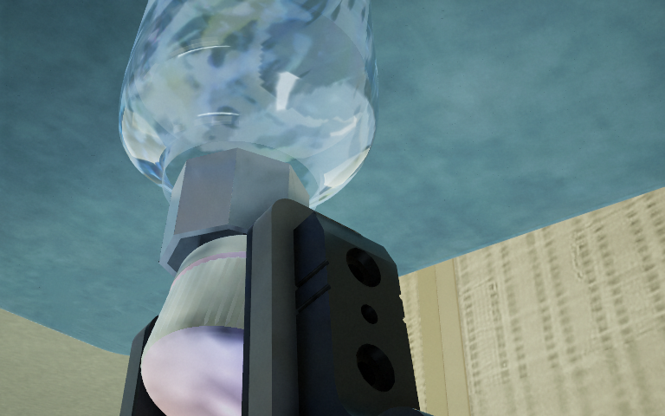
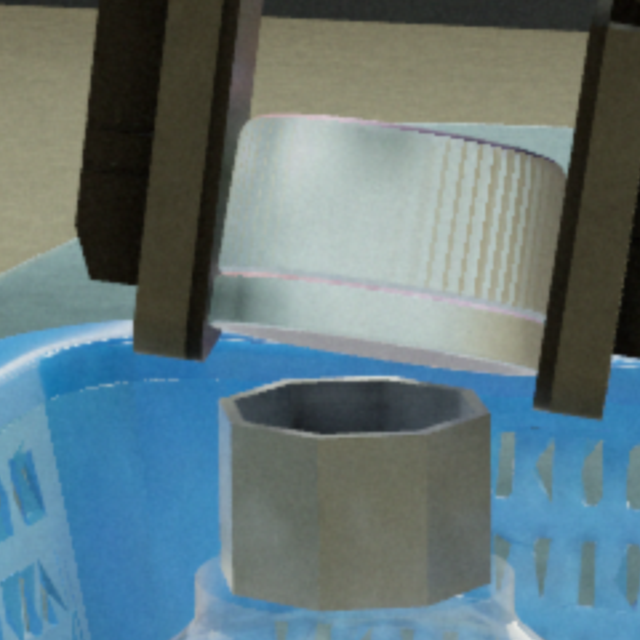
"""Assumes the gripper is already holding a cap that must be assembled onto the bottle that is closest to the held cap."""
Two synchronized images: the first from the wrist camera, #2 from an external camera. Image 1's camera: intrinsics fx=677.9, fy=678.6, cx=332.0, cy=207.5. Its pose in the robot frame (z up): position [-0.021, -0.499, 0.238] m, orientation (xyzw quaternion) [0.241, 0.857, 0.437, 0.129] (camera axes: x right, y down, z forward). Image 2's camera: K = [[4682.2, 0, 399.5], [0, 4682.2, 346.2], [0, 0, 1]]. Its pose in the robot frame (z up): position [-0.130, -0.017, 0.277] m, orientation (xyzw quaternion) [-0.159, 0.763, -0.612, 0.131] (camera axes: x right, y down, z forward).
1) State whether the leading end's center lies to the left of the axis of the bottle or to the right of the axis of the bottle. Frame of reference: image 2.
right

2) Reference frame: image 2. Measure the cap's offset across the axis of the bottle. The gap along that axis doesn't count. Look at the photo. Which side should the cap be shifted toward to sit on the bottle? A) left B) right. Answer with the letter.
A

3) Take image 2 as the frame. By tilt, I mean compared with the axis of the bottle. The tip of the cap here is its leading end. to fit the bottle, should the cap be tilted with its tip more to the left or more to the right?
right

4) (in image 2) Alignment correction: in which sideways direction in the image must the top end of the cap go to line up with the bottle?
Left

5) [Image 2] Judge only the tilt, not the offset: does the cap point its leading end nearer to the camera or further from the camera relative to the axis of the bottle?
nearer

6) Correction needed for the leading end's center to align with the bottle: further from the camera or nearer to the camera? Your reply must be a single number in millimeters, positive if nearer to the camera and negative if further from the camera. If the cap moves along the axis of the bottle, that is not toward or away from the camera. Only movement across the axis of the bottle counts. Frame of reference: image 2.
-5.8

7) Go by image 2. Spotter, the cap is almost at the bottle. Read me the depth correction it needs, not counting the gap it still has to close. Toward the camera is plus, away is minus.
-5.8 mm

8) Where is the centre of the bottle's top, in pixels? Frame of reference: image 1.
(233, 265)

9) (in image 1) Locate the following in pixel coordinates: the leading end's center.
(263, 303)

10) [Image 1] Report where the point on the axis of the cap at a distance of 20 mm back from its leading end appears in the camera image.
(235, 394)

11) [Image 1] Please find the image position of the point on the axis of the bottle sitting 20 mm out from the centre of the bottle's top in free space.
(221, 369)

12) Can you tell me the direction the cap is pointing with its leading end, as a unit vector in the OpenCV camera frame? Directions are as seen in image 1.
[0.14, -0.61, 0.78]

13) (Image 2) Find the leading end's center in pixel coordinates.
(374, 350)

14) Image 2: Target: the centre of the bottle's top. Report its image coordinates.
(353, 406)

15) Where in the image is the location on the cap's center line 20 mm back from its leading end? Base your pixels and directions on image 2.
(406, 142)

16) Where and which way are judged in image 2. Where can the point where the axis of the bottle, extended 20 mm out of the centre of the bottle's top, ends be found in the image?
(351, 202)

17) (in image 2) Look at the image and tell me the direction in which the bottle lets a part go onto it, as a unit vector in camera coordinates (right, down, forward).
[0.01, 0.98, 0.22]

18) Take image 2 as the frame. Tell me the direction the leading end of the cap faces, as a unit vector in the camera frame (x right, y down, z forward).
[-0.15, 0.99, -0.06]

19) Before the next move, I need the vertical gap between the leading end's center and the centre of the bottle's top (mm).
6.8 mm

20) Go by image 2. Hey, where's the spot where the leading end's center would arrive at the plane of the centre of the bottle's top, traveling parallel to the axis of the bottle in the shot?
(375, 419)

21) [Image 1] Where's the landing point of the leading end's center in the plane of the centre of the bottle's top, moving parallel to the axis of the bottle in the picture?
(266, 270)

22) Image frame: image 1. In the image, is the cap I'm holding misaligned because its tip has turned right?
Yes

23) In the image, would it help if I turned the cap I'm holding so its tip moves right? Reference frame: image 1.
No

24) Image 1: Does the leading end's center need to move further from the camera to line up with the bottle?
no

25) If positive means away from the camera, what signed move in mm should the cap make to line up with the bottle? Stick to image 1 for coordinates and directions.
-0.6 mm
